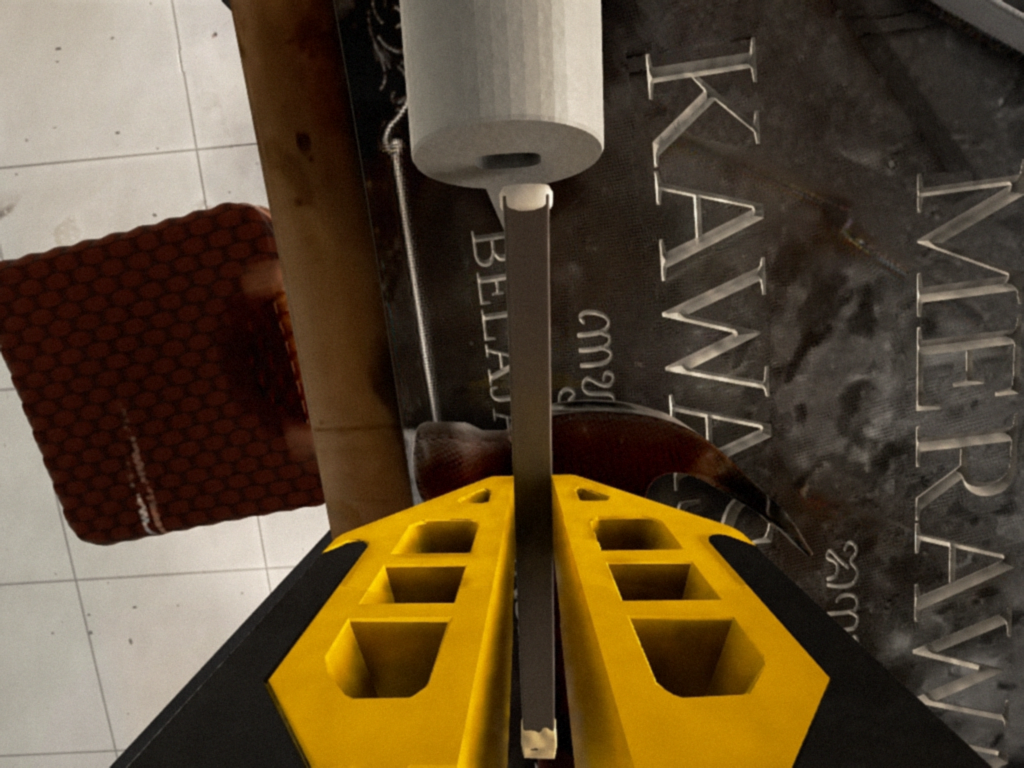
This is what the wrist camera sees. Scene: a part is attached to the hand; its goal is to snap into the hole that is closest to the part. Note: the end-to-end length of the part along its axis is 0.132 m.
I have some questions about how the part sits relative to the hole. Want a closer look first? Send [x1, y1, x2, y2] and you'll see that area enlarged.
[350, 100, 660, 410]
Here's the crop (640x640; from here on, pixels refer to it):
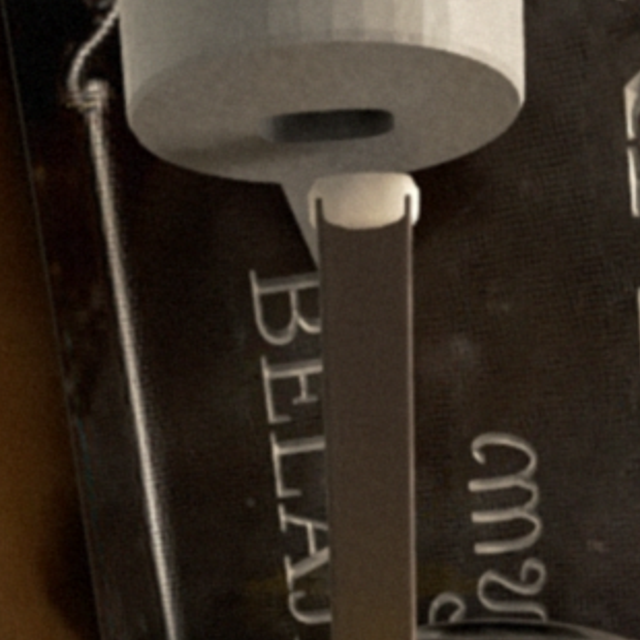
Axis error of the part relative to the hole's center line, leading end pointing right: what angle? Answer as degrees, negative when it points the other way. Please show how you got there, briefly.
Leading end at (362, 175)
30 mm back along its center line: (371, 521)
If it were straight, that would be at (378, 525)
The difference has a component of 6.4 px left
At about 10.91 px/mm, that's 6.4 / 10.91 = 0.6 mm
Its rear end leans asin(0.6 / 30) = 1° that way, so its leading end points right
Final answer: 1
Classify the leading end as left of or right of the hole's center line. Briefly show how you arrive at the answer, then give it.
Leading end at (362, 175), hole at (326, 126)
Gap along the axis ≈ 3.6 mm
Pushed straight in, it lands at (360, 131)
Its miss has a component of 34.4 px right
Scale that way ≈ 11.88 px/mm
Offset = 34.4 / 11.88 = 2.9 mm
Final answer: right
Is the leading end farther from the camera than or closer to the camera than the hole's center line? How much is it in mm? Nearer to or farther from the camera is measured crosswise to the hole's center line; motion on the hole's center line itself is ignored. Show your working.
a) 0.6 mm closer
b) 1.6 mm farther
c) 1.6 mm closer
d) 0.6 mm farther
Leading end at (362, 175), hole at (326, 126)
Gap along the axis ≈ 3.6 mm
Pushed straight in, it lands at (360, 131)
Its miss has a component of 6.7 px farther from the camera
Scale that way ≈ 4.16 px/mm
Offset = 6.7 / 4.16 = 1.6 mm
Final answer: b
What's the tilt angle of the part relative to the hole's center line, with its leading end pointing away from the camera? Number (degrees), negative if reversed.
-6
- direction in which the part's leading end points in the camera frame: [-0.03, -0.97, -0.24]
